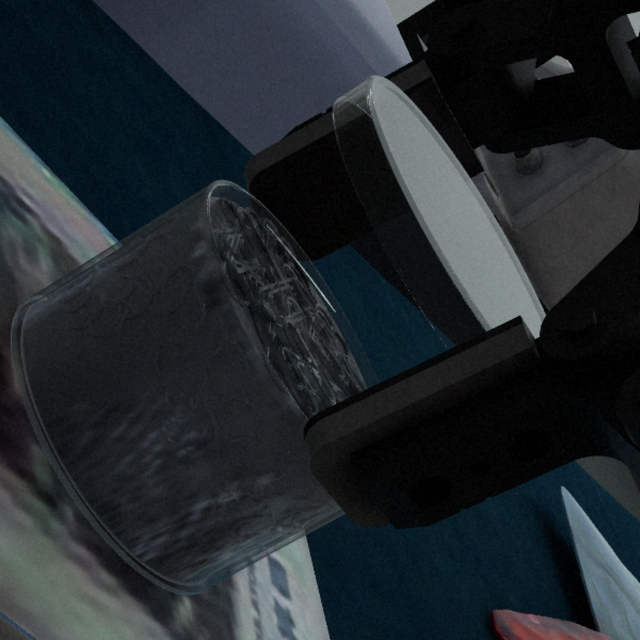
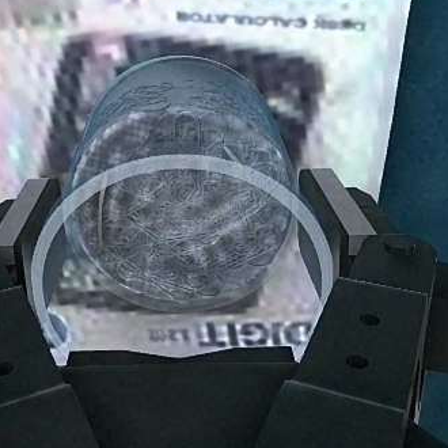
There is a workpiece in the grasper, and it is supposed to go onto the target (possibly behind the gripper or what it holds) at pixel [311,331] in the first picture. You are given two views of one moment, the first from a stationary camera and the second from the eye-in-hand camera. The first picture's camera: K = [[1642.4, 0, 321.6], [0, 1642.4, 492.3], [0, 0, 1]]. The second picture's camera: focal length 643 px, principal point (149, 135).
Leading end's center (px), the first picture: (436, 259)
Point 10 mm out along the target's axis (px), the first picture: (363, 301)
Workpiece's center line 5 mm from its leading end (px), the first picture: (462, 243)
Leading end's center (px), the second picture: (180, 271)
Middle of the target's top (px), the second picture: (180, 215)
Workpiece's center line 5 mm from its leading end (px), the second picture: (181, 286)
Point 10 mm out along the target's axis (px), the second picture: (181, 237)
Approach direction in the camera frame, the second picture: [0.04, -0.38, 0.92]
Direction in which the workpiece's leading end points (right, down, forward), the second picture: [0.03, -0.41, 0.91]
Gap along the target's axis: 23.7 mm
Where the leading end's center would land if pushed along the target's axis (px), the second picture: (180, 214)
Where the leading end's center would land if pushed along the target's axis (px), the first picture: (312, 331)
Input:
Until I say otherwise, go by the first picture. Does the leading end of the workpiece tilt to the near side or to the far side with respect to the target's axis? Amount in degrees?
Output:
Far side, 1.4°
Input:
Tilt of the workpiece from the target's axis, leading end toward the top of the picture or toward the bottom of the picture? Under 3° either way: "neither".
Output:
neither
